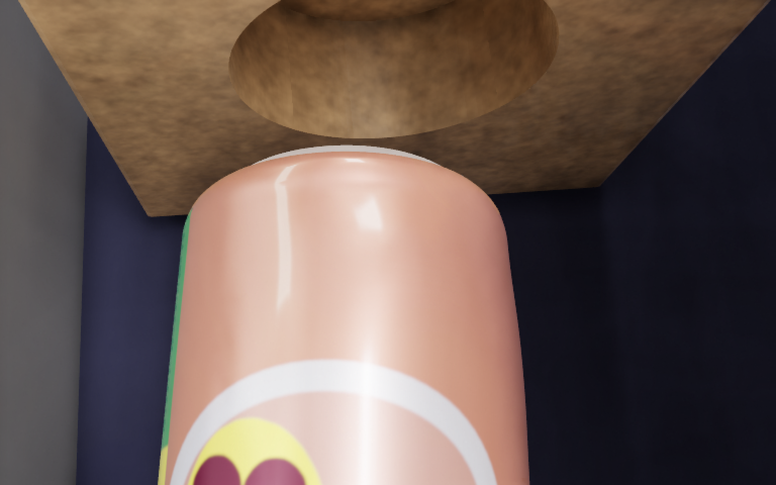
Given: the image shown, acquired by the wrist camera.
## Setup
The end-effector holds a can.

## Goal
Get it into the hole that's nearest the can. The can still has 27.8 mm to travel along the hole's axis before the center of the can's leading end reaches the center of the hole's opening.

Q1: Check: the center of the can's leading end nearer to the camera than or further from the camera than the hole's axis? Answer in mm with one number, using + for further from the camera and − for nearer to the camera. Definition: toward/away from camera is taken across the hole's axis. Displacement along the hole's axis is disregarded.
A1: 6
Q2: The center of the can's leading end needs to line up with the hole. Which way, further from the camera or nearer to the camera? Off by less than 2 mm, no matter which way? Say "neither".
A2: nearer
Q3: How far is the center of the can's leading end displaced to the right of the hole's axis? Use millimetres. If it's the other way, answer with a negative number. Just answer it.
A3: -13
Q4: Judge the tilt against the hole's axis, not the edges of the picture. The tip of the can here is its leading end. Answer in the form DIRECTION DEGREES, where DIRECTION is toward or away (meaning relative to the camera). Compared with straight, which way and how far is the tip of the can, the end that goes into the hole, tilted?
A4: away 5.6
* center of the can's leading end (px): x=348, y=204
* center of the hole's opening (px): x=394, y=67
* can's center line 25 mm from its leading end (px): x=347, y=318
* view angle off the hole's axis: 60.5°
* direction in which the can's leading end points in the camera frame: [-0.01, -0.92, 0.39]
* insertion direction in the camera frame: [-0.10, -0.95, 0.29]
